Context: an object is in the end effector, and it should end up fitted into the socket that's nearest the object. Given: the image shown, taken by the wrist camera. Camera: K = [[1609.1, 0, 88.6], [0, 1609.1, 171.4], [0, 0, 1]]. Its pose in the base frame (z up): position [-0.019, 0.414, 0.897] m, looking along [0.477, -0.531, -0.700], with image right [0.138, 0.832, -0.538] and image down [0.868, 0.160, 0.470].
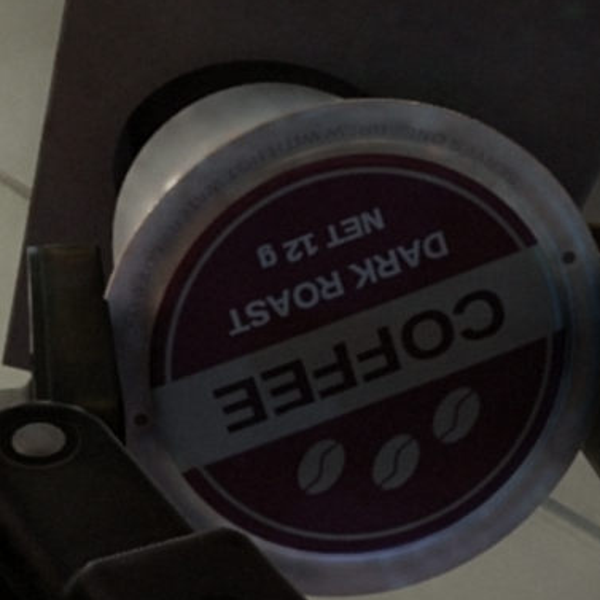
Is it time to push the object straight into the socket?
Not yet. Swing the object's tail end 14 degrees left and 28 degrees away from the camera, pivoting on its leading end. Shift the object 0.9 mm away from the camera. Then guide it straight in.
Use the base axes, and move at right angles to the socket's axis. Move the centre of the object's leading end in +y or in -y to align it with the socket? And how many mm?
-y, 0.5 mm
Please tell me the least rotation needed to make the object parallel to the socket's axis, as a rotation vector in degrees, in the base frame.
[20, 21, -11]
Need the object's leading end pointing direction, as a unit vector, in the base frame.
[0.24, -0.63, -0.74]
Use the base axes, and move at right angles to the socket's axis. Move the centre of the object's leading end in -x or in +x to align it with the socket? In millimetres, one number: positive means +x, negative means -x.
0.8
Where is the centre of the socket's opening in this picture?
[265, 187]
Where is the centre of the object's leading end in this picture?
[261, 229]
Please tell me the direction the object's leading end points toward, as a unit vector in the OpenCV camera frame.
[-0.10, -0.24, 0.97]
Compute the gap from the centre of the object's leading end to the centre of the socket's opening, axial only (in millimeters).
8.9 mm
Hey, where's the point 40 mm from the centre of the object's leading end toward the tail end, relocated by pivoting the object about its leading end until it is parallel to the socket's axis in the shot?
[219, 480]
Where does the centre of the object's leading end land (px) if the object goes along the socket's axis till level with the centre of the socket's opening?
[269, 182]
